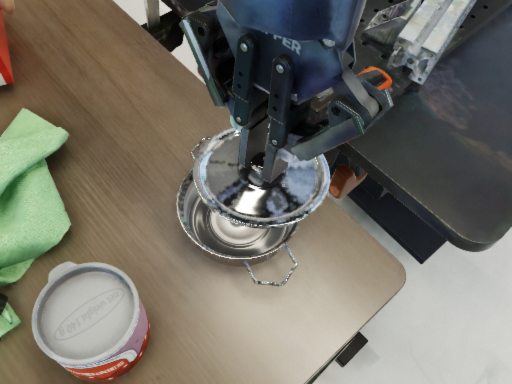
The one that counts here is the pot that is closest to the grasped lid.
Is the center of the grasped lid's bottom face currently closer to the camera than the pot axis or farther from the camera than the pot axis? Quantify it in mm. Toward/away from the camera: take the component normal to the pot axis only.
3.5 mm farther

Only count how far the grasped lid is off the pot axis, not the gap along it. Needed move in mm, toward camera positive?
3.5 mm

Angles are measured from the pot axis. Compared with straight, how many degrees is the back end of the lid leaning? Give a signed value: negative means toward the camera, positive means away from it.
+6°

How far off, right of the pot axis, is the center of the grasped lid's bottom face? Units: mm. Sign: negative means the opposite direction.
14.2

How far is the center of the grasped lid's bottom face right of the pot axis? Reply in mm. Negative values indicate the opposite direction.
14.2
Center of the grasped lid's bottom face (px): (261, 172)
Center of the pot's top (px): (240, 200)
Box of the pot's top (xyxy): [176, 149, 303, 259]
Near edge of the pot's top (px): (234, 259)
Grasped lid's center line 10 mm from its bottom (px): (262, 163)
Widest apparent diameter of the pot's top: 127 px
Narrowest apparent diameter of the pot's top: 109 px
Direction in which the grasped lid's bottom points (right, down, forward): [-0.05, 0.62, 0.79]
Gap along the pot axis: 36.3 mm
